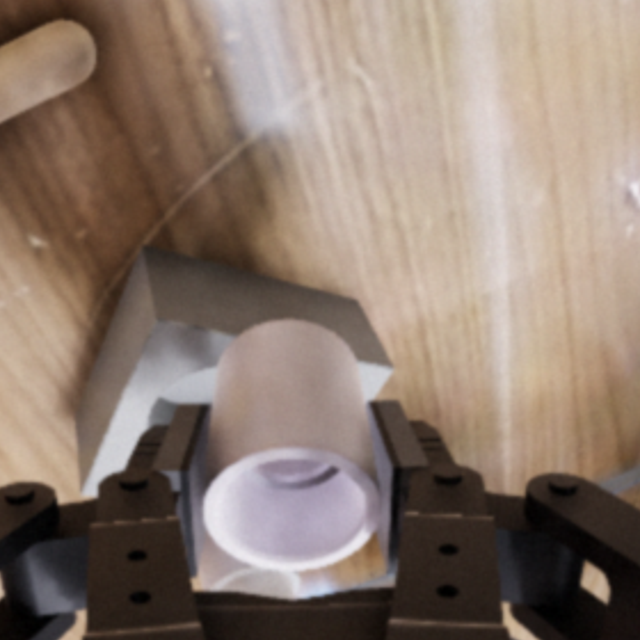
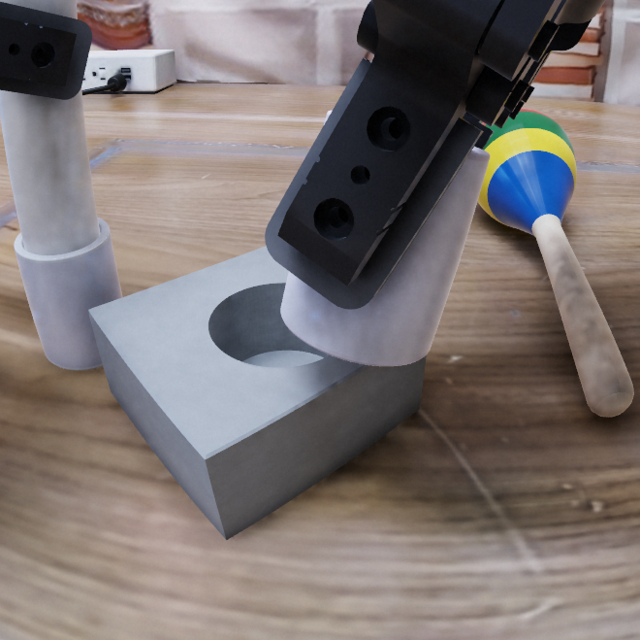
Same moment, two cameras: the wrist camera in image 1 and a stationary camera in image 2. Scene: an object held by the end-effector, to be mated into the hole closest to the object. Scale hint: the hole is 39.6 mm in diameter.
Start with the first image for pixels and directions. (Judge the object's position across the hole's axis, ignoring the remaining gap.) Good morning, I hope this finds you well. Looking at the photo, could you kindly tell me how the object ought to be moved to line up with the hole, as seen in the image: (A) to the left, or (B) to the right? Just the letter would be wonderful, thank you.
A

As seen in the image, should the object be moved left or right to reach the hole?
Left

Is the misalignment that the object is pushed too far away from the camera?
No

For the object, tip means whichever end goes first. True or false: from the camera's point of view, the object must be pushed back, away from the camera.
True

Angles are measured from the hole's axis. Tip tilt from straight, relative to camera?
11° away from the camera.

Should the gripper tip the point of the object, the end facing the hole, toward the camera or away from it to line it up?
Toward the camera

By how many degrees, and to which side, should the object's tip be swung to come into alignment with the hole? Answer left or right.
12 degrees, left

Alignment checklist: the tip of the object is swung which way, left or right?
right
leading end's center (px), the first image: [287, 380]
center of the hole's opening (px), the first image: [219, 420]
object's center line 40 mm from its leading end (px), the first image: [291, 500]
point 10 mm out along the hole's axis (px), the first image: [226, 447]
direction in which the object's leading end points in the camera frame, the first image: [-0.03, -0.51, 0.86]
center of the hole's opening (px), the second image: [280, 320]
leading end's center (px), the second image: [356, 326]
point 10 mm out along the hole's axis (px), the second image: [279, 289]
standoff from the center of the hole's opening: 16 mm
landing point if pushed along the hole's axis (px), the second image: [354, 378]
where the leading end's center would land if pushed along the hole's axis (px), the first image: [271, 338]

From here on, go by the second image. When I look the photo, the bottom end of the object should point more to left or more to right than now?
right

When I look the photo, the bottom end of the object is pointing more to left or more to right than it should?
left
